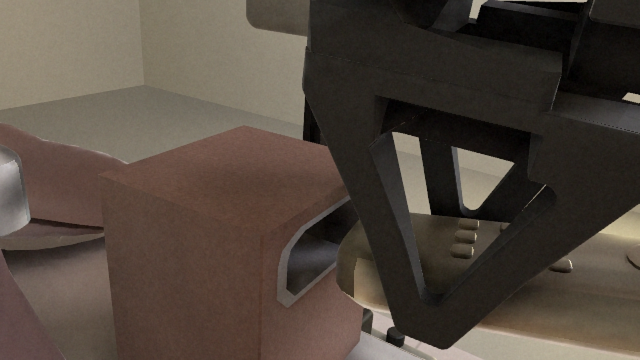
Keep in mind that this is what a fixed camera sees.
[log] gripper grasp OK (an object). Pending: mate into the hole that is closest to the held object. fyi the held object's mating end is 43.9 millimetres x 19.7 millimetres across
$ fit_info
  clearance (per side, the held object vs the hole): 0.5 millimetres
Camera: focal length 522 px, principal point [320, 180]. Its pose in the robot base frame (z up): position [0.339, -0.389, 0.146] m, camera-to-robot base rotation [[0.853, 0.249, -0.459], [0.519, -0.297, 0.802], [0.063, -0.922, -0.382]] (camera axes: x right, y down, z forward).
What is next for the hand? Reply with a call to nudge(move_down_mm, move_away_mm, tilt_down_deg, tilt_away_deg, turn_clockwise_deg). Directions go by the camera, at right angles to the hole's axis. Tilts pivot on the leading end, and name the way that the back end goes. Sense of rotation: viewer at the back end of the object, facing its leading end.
nudge(0.5, -0.4, 11, -6, -4)
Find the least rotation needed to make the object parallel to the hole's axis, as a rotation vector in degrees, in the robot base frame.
[0, 6, -11]
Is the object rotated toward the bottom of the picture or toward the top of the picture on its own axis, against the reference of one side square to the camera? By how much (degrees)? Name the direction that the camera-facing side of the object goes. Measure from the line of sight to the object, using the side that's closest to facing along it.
Down, 25°
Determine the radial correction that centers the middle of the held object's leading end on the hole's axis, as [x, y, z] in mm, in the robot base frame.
[0.0, -0.5, -0.2]
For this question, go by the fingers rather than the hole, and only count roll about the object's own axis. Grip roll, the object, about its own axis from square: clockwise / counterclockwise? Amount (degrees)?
Clockwise, 7°
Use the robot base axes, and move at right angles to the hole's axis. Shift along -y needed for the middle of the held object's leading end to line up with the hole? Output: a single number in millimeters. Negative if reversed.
0.5
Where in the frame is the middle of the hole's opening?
[326, 242]
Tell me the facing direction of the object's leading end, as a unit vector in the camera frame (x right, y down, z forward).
[-0.94, -0.09, 0.33]
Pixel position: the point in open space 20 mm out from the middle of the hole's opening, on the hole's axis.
[383, 262]
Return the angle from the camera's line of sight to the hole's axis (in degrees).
65°
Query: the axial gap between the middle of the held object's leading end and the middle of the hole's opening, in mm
6.7 mm
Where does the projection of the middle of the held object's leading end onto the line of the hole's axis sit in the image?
[345, 249]
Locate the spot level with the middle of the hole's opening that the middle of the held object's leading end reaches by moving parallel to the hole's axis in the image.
[327, 241]
